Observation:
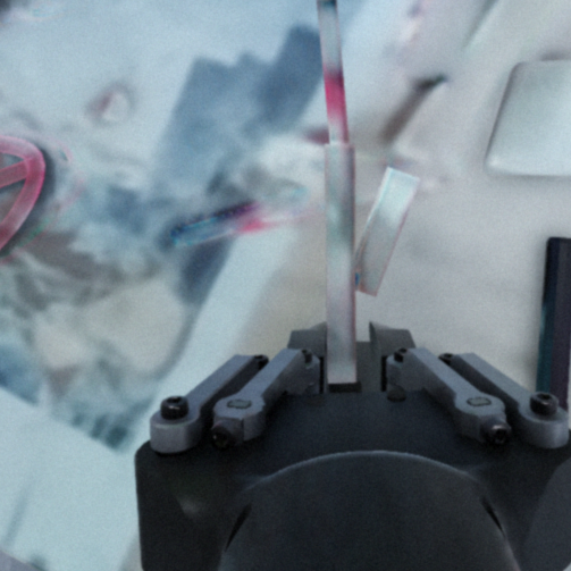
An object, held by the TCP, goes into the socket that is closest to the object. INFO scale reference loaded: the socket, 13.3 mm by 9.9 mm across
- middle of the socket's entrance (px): (345, 389)
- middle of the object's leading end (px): (341, 378)
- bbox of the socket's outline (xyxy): [328, 381, 362, 397]
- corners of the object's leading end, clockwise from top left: (327, 374), (354, 373), (356, 382), (327, 384)
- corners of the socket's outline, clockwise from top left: (328, 381), (361, 381), (362, 397), (329, 397)
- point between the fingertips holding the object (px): (348, 327)
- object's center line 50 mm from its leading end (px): (337, 256)
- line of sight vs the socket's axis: 51°
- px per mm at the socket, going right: 2.5
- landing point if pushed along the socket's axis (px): (340, 389)

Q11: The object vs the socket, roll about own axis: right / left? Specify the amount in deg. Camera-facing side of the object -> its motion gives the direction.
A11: right, 1°

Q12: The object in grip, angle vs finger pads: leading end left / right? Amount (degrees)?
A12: right, 1°

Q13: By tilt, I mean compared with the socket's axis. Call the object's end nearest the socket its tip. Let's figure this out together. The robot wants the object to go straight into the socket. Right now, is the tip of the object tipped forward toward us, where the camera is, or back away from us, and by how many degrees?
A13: Forward toward us, 10 degrees.

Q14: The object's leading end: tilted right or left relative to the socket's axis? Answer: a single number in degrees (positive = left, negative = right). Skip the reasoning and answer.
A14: -4

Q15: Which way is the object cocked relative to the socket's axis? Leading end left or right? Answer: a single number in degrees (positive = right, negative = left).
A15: 4

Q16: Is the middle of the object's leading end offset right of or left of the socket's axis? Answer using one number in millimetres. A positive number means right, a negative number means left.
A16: -1.9
